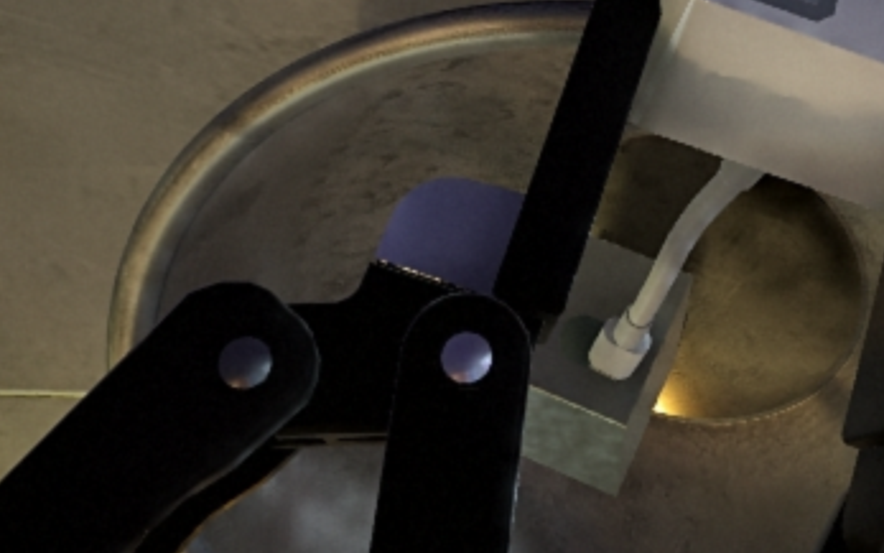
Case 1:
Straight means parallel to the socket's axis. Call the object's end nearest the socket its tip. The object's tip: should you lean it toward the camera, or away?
toward
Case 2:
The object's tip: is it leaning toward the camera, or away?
away
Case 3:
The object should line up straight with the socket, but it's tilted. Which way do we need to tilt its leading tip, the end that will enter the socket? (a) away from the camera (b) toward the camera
b
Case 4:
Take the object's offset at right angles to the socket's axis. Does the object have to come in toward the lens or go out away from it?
out
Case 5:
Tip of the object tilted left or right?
Left
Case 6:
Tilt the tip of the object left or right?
Right
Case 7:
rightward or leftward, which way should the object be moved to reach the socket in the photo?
leftward
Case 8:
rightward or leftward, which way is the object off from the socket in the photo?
rightward
